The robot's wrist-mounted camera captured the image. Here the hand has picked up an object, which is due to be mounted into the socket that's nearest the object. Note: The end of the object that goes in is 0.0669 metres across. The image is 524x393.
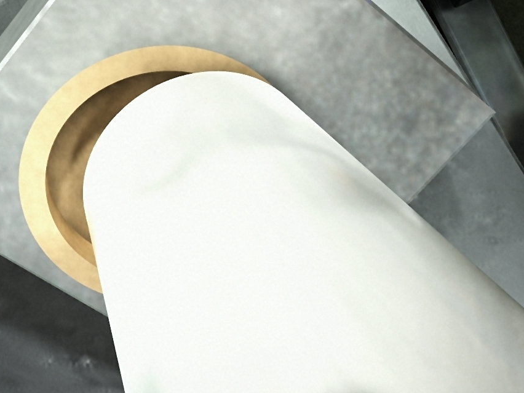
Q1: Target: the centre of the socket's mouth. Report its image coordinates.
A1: (166, 182)
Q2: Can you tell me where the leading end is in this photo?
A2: (198, 175)
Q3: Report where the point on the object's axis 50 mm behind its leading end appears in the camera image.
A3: (261, 281)
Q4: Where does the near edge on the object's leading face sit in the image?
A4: (180, 73)
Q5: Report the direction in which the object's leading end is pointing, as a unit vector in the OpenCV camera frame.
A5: [-0.34, -0.48, 0.81]
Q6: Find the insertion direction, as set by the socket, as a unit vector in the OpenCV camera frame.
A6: [-0.16, -0.43, 0.89]
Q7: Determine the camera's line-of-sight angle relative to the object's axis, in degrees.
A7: 35°
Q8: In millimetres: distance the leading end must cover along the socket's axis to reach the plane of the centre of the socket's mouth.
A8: 6.9 mm
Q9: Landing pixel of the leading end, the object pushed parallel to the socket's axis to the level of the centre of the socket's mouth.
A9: (195, 164)
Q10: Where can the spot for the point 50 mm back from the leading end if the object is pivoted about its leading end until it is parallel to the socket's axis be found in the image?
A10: (223, 273)
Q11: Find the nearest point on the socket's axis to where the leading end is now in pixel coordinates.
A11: (168, 194)
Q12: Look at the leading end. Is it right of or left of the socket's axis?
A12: Right
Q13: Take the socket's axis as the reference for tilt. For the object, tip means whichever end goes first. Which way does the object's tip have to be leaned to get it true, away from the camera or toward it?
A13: Away
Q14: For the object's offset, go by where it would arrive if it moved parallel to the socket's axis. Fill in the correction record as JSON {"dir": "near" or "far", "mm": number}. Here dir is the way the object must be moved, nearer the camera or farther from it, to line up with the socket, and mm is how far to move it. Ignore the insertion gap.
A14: {"dir": "far", "mm": 3.6}
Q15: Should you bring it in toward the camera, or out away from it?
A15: Out away from it
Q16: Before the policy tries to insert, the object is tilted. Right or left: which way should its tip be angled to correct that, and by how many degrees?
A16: Right, 10 degrees
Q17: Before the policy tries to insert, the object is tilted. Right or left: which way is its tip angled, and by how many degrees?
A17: Left, 10 degrees
